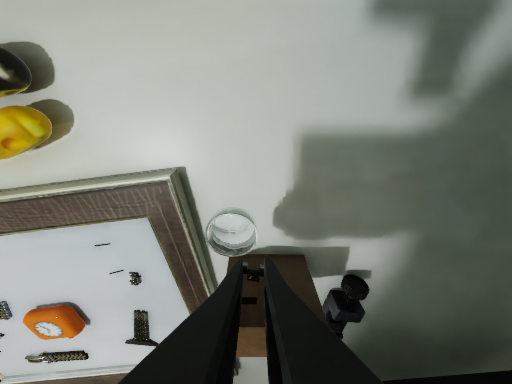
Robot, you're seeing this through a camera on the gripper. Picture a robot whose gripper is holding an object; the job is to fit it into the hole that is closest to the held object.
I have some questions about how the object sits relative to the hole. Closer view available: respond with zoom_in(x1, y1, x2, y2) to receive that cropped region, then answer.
zoom_in(200, 240, 300, 340)
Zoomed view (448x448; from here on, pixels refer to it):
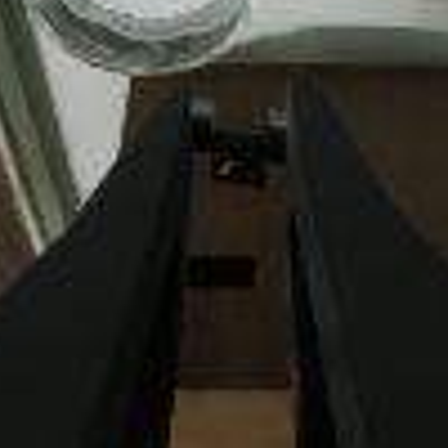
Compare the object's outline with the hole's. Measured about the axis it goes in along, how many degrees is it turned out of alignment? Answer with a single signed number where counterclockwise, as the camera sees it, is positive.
-10 degrees
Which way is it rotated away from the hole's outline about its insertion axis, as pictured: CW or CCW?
CW
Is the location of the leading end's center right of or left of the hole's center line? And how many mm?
Right, 4.8 mm
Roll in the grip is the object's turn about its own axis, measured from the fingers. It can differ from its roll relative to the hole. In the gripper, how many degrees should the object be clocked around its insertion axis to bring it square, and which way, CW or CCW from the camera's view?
9° CCW
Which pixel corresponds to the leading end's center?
x=239, y=181
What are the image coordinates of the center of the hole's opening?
x=203, y=271
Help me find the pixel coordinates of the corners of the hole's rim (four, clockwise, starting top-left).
x=150, y=255, x=256, y=256, x=257, y=287, x=147, y=287
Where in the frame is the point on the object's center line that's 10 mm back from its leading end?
x=239, y=123
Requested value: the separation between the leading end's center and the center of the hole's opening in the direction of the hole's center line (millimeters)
19.6 mm
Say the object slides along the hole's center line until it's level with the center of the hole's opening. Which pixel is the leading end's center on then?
x=237, y=282
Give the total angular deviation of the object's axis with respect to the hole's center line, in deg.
1°
